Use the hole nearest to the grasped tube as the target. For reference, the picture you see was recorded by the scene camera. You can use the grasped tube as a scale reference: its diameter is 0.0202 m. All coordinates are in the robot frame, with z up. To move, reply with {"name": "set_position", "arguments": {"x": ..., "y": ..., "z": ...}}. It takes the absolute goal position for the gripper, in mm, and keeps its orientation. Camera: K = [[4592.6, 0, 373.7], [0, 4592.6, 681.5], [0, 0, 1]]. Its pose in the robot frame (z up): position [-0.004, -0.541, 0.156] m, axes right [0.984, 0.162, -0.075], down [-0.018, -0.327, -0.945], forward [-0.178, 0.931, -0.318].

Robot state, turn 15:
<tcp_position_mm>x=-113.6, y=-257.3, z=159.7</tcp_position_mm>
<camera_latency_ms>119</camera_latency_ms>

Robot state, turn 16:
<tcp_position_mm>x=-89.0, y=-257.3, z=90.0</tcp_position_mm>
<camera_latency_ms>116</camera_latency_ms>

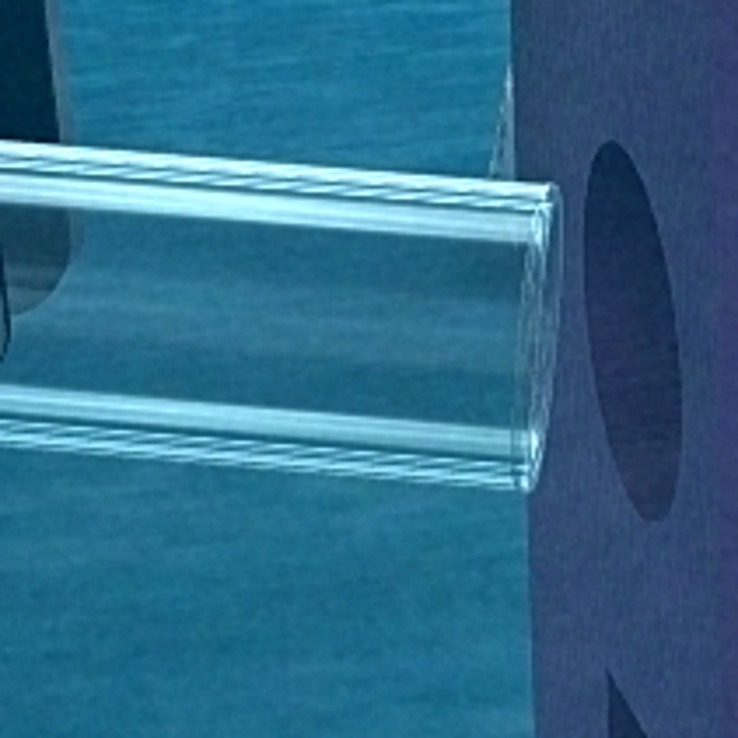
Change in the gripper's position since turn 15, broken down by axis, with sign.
x=24.6, y=0.0, z=-69.7

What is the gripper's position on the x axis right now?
-89.0 mm
